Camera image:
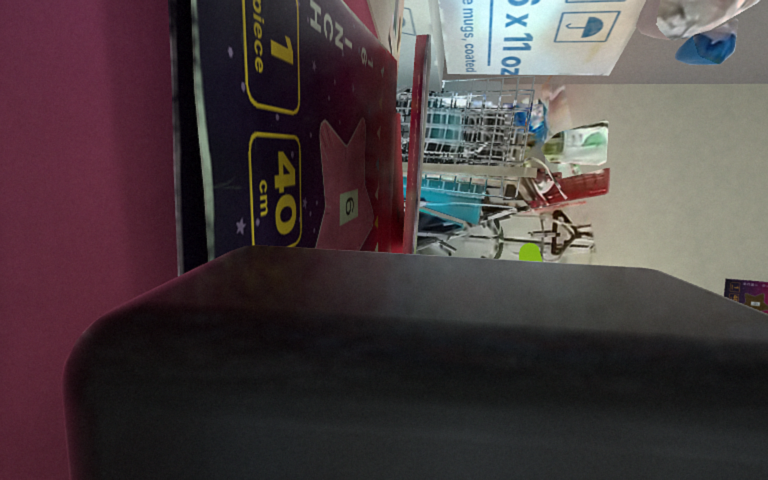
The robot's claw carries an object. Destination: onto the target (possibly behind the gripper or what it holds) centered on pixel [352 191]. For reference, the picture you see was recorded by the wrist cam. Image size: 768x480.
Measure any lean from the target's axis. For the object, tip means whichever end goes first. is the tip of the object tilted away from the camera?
no
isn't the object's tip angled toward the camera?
yes
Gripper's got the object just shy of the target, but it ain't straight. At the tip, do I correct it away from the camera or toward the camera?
Away
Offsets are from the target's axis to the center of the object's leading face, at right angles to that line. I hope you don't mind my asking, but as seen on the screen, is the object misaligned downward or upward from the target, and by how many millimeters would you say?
Downward, 1.7 mm
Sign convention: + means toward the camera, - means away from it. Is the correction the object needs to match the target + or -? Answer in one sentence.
The correction is +.
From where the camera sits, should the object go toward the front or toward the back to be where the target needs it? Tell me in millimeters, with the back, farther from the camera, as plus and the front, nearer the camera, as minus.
-34.2 mm
